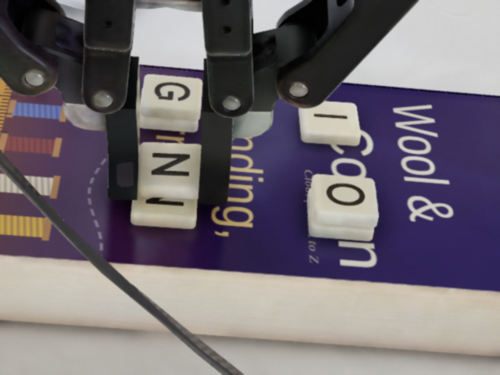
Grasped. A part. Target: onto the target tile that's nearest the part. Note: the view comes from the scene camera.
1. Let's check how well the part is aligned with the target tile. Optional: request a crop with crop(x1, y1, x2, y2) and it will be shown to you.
crop(90, 100, 230, 240)
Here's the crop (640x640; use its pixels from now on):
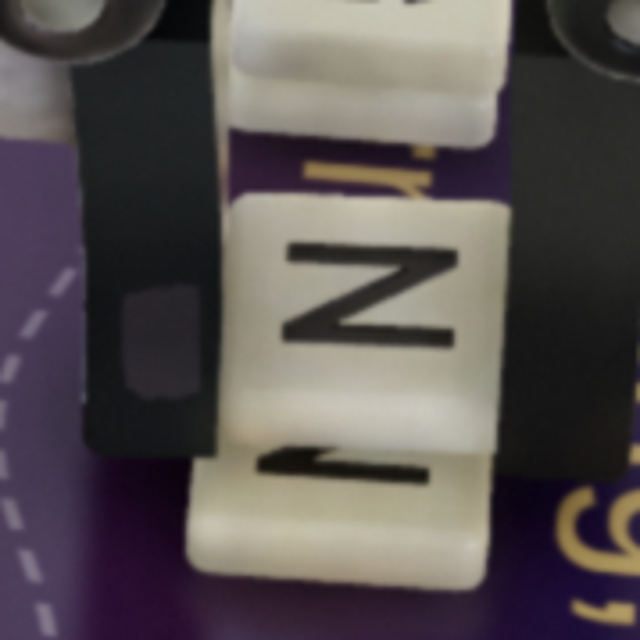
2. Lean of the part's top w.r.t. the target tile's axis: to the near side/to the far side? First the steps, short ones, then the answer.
If it were straight, the part would be seen about 52° from end-on
It's seen about 43° from end-on
Its top leans 52 - 43 = 9° to the near side, so its lower end points to the far side
Answer: Near side
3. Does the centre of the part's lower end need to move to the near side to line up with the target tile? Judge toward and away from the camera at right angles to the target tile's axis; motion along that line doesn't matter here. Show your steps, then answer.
Lower end at [368, 342], target tile at [345, 437]
Gap along the axis ≈ 2.2 mm
Pushed straight on, it lands at [366, 368]
Its miss has a component of 70.2 px to the far side
Scale that way ≈ 9.52 px/mm
Offset = 70.2 / 9.52 = 7.4 mm
Answer: Yes
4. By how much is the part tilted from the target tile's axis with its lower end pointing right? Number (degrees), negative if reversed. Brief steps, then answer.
Lower end at [368, 342]
10 mm back along its center line: [370, 237]
If it were straight, that would be at [377, 220]
The difference has a component of 6.2 px left
At about 15.52 px/mm, that's 6.2 / 15.52 = 0.4 mm
Its top leans asin(0.4 / 10) = 2° that way, so its lower end points right
Answer: 2
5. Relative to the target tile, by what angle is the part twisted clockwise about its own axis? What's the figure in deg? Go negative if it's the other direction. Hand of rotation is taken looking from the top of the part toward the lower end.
0
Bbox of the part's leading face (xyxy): [213, 230, 518, 457]
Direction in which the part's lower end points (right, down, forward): [-0.06, 0.67, 0.74]
